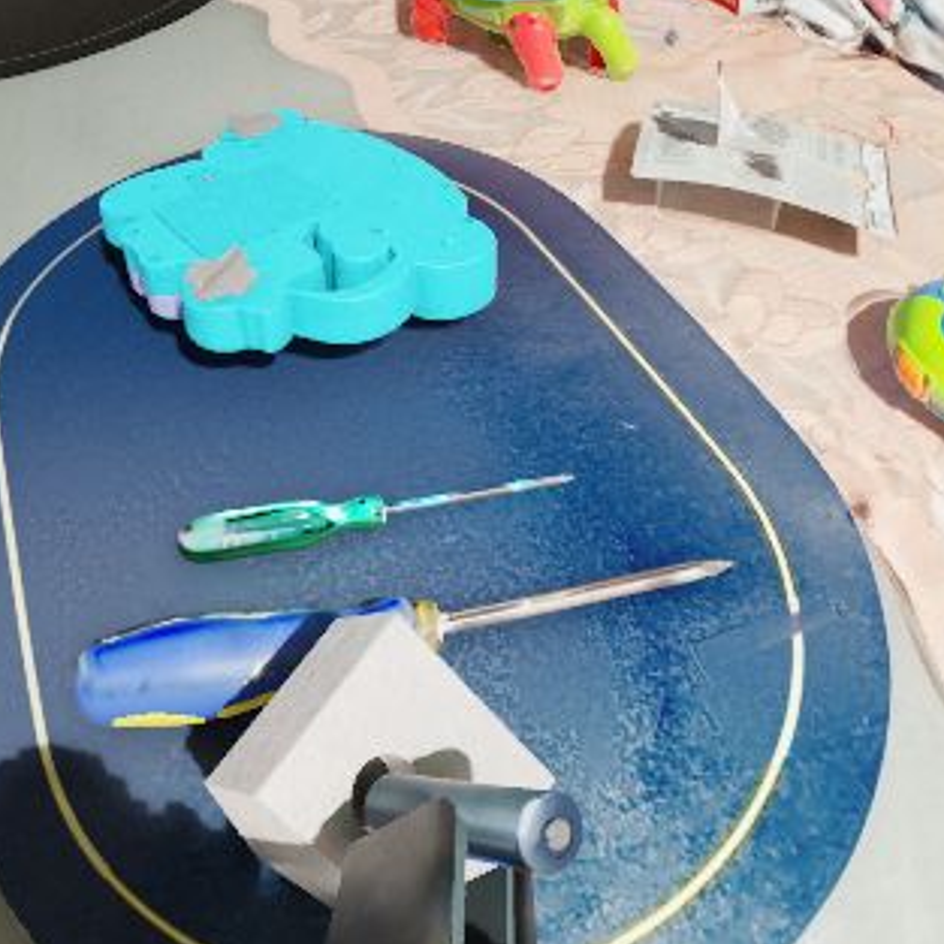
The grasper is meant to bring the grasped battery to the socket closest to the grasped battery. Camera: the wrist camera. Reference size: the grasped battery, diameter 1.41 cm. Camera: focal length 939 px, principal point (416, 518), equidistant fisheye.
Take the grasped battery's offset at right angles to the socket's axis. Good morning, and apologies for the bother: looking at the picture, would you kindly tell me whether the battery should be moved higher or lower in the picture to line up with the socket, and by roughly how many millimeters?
Higher, by 2.2 mm
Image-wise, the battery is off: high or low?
Low
